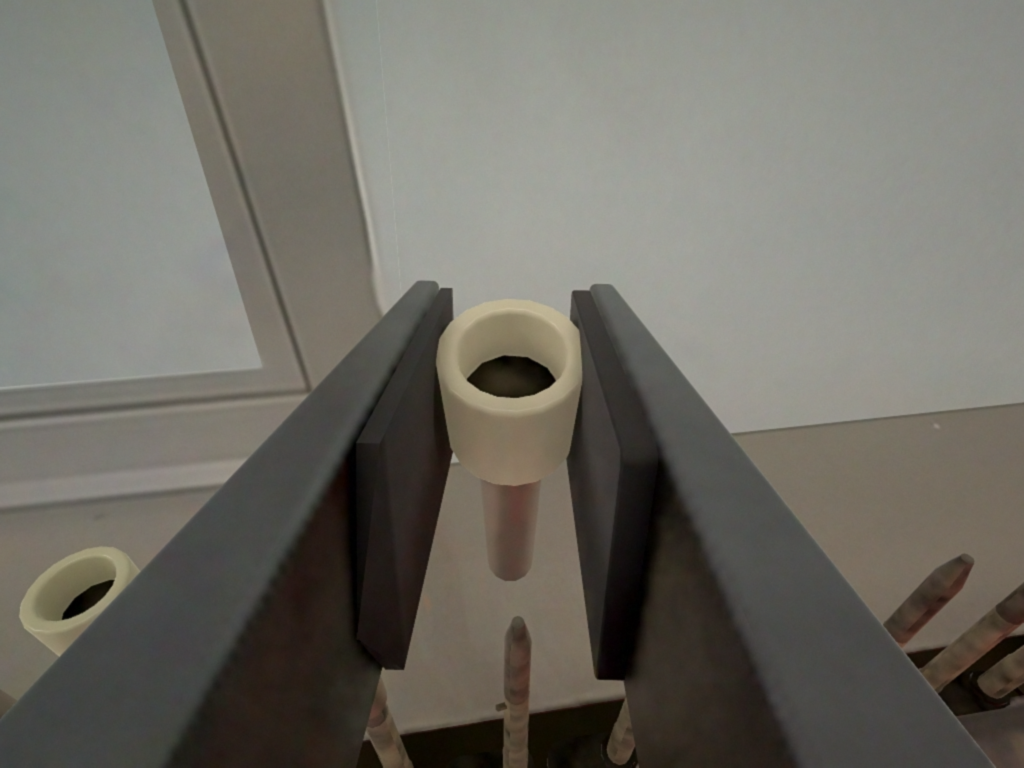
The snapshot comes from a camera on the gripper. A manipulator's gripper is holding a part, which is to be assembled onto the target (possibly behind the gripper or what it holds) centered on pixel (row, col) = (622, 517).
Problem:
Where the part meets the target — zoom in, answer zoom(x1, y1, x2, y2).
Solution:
zoom(420, 470, 640, 690)
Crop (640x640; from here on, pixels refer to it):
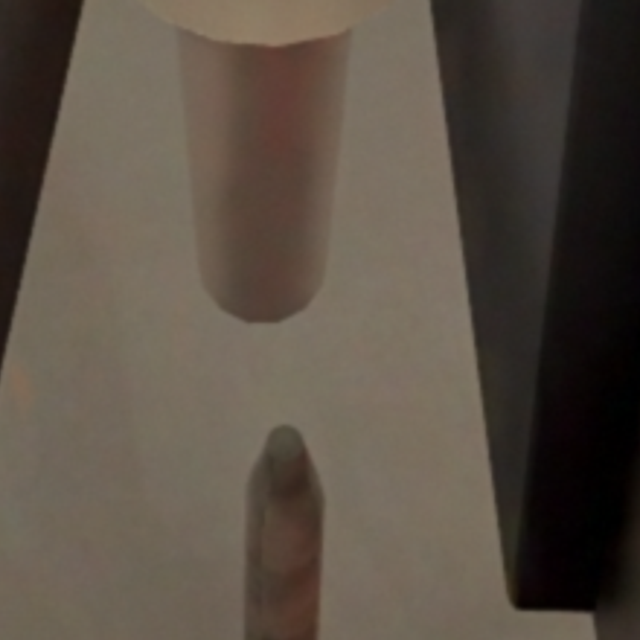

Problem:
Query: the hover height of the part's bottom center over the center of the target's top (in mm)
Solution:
31.3

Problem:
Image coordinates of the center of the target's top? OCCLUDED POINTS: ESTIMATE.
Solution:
(284, 443)

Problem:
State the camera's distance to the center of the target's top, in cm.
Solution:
17.8 cm

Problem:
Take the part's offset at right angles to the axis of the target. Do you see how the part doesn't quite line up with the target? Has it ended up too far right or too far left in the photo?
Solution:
It's ended up too far left.

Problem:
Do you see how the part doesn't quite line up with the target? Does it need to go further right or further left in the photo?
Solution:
It needs to go further right.

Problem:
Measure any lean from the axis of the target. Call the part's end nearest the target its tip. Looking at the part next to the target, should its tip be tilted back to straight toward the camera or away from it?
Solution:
Its tip should be tilted back toward the camera.

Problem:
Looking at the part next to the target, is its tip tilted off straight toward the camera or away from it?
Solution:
Its tip is tilted off away from the camera.

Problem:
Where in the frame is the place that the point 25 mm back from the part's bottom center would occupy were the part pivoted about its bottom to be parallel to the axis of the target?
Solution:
(262, 87)

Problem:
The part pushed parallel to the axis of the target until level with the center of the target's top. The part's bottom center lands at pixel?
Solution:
(262, 423)

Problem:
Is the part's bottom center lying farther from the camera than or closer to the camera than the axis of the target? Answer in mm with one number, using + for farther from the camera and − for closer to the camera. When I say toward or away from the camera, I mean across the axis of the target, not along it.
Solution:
+2.1

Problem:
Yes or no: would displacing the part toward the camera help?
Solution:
Yes

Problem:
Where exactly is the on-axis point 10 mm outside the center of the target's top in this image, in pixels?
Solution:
(285, 395)

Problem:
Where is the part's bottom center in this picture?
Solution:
(262, 257)

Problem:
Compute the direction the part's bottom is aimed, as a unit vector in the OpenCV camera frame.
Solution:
[-0.01, 0.60, 0.80]

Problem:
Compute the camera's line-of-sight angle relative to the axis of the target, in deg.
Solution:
26
